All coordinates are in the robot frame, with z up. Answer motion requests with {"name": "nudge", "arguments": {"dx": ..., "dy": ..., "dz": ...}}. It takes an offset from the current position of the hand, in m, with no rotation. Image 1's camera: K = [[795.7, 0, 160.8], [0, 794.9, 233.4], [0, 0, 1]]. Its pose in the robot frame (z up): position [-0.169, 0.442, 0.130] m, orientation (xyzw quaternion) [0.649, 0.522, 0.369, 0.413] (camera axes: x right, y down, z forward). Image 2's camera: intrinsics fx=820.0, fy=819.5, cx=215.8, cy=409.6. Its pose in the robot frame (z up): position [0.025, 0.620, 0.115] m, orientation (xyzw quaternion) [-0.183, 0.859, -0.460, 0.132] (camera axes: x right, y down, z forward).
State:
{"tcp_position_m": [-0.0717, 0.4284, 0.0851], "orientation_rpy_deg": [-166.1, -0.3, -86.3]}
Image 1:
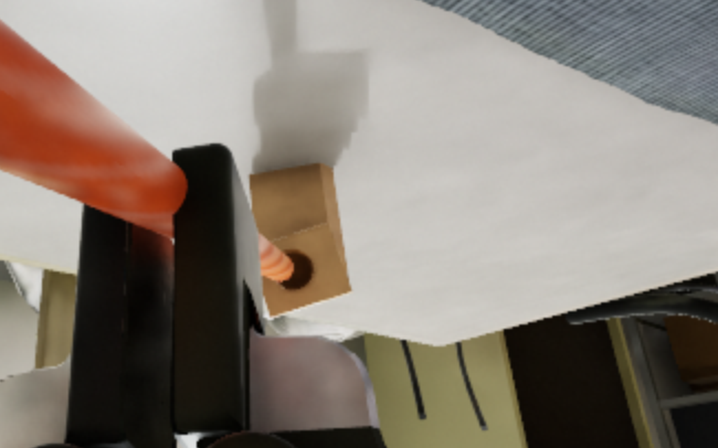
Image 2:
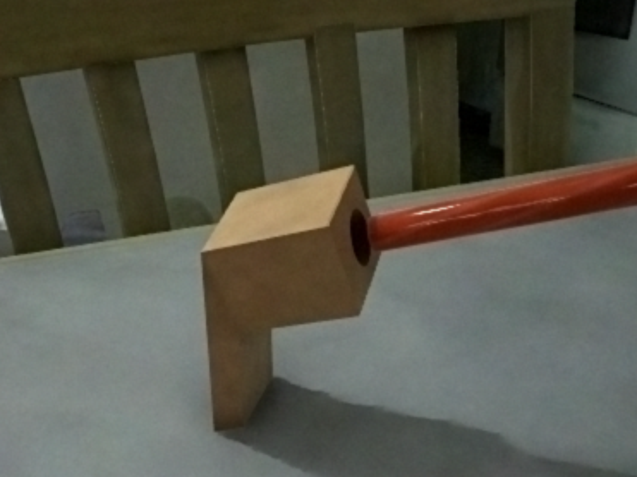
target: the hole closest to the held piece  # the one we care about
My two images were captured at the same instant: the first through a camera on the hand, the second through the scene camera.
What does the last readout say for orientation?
[-166.1, -0.3, -86.3]

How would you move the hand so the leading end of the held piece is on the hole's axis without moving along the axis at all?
{"name": "nudge", "arguments": {"dx": 0.0001, "dy": 0.0036, "dz": 0.0008}}

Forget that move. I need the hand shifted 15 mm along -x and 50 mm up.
{"name": "nudge", "arguments": {"dx": -0.0150, "dy": 0.0000, "dz": 0.0500}}
